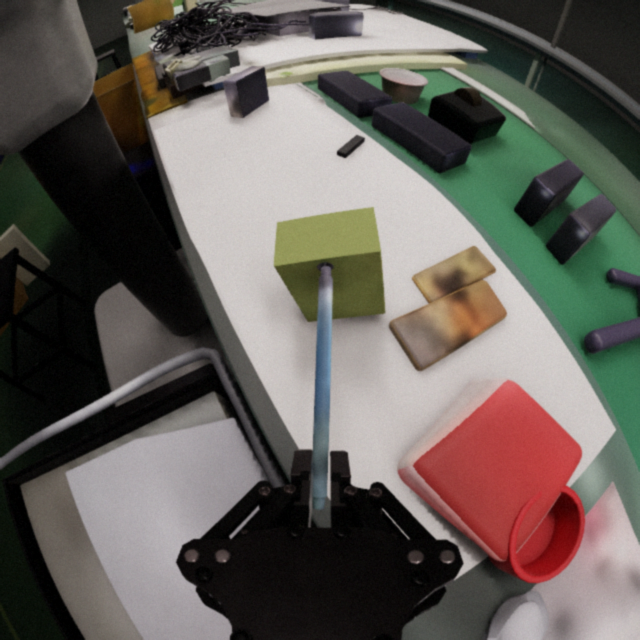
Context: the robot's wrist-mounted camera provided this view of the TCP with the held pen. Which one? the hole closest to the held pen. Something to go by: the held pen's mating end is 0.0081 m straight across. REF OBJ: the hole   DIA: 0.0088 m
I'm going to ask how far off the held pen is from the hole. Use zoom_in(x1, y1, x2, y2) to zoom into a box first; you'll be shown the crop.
zoom_in(280, 230, 380, 330)
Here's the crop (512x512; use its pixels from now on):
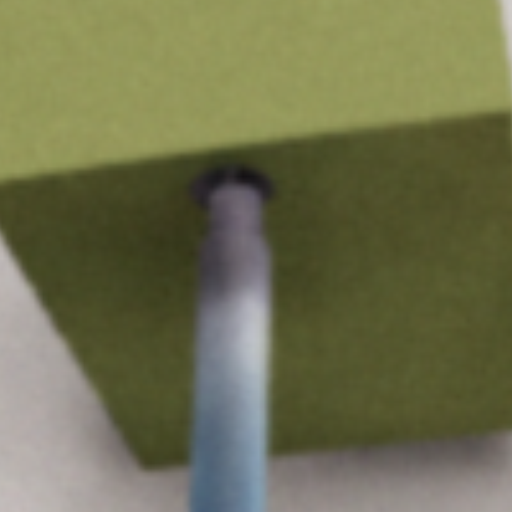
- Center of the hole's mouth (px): x=231, y=190
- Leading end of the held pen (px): x=236, y=196
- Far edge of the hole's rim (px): x=232, y=211
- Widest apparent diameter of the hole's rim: 75 px
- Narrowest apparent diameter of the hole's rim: 42 px
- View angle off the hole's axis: 55°
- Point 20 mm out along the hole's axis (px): x=236, y=339
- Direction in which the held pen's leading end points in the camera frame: [0.03, -0.94, 0.33]
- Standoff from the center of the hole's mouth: 2.9 mm
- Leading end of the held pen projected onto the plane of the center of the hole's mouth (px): x=235, y=176
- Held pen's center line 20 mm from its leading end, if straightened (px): x=241, y=349

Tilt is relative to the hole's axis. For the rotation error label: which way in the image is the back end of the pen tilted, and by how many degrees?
Left, 3°

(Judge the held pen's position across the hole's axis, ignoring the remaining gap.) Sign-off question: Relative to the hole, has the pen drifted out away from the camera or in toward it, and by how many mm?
In toward the camera, 2.7 mm
